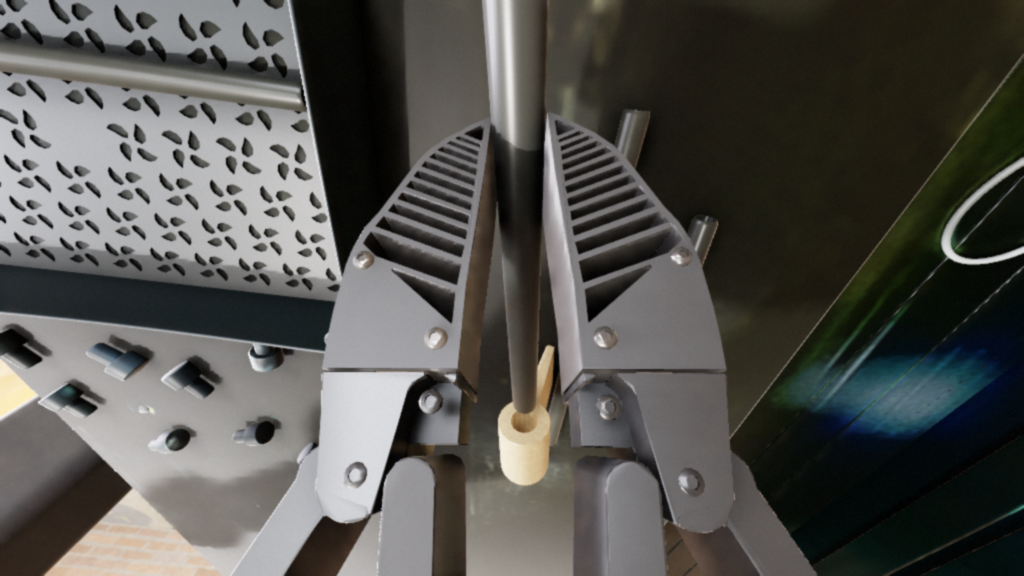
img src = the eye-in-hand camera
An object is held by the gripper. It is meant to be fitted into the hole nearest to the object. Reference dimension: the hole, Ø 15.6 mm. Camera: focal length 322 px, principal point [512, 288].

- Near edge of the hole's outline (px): [524, 433]
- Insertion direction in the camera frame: [0.02, 0.85, 0.52]
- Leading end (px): [524, 403]
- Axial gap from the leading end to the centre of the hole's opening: 15 mm
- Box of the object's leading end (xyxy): [513, 393, 536, 415]
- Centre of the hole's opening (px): [524, 420]
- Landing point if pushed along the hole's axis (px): [524, 420]

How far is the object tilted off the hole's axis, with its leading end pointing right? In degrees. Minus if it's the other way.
1

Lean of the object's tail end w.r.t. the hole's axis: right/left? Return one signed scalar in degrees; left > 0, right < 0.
1

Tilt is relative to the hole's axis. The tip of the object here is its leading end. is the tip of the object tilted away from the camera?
yes

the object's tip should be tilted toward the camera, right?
yes
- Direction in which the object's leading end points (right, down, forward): [0.04, 0.72, 0.69]
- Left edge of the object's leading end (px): [513, 403]
